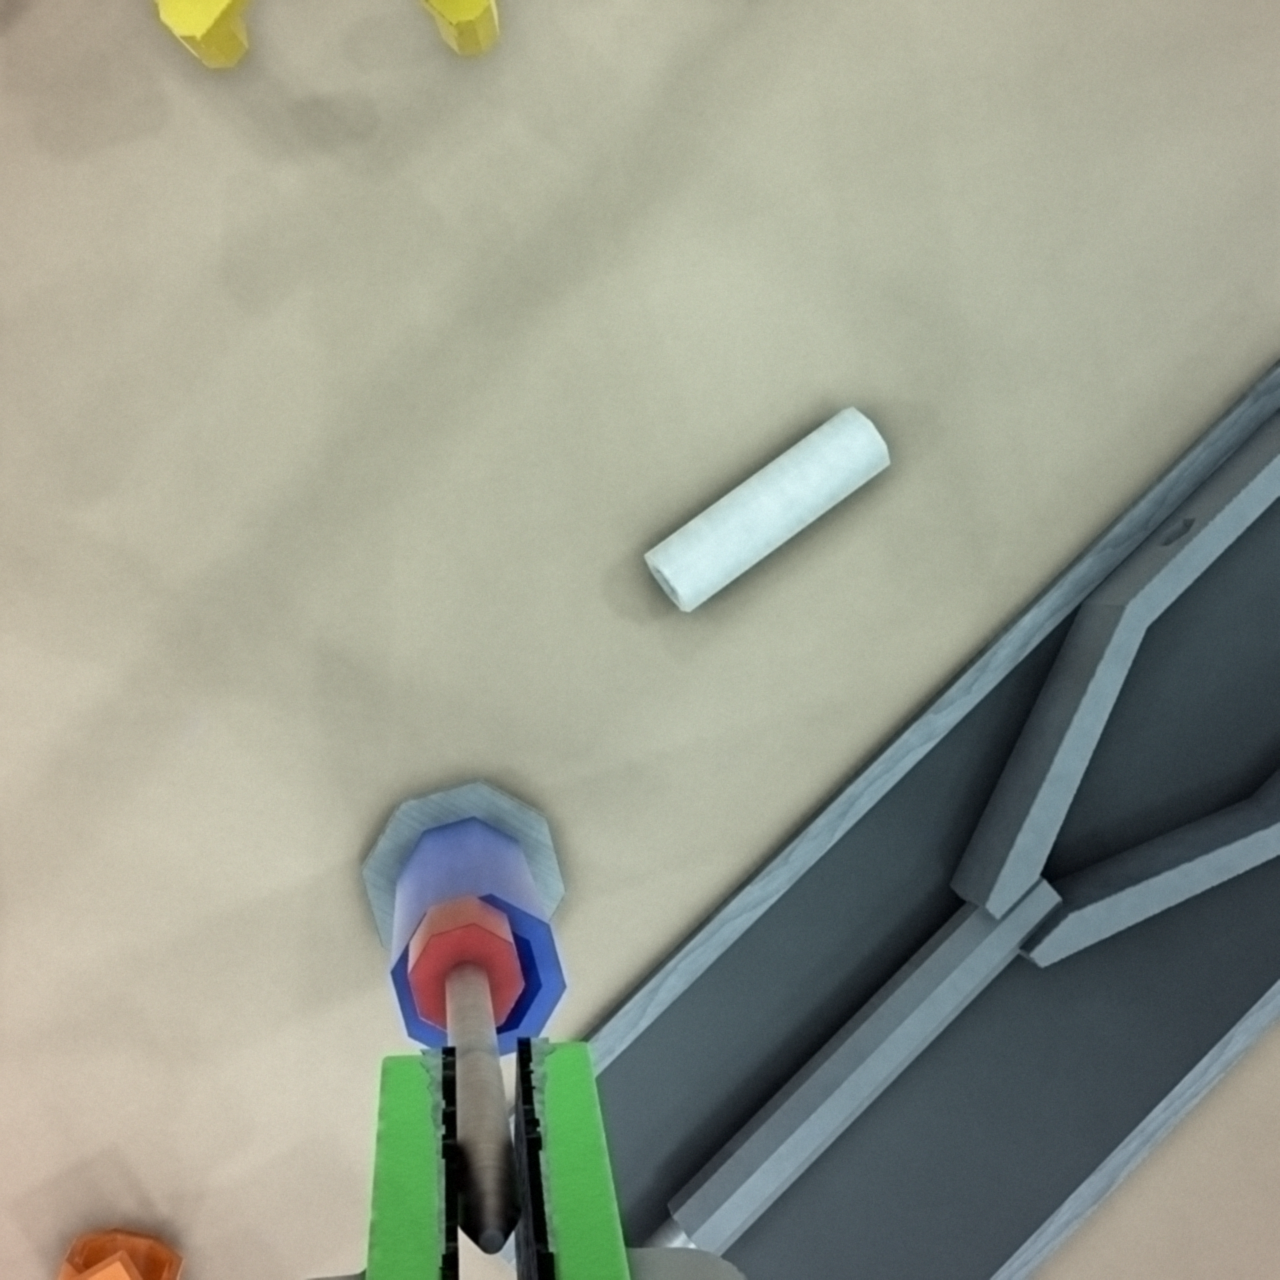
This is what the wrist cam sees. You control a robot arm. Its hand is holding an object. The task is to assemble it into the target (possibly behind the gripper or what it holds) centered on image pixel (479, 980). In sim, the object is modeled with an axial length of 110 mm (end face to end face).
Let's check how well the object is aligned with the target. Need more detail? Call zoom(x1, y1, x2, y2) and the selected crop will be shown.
zoom(340, 760, 700, 1120)
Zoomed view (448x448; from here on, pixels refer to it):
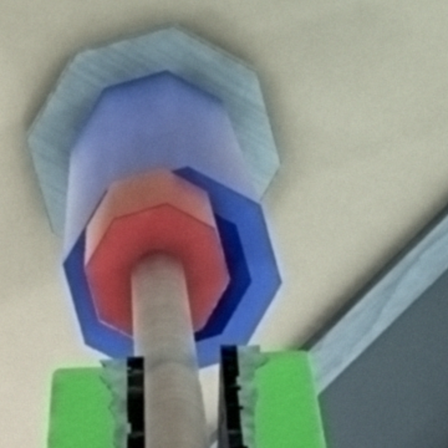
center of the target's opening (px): (173, 274)
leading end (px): (153, 232)
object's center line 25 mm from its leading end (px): (158, 283)
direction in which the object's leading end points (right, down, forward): [-0.16, -0.04, 0.99]
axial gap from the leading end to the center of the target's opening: 0.3 mm
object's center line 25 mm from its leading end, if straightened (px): (159, 286)
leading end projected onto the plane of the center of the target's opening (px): (153, 232)

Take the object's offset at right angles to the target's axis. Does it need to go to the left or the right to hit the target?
right

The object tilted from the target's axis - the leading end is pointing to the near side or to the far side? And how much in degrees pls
1 degree to the far side

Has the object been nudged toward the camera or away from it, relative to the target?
Toward it

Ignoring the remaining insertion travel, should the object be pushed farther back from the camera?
Yes.
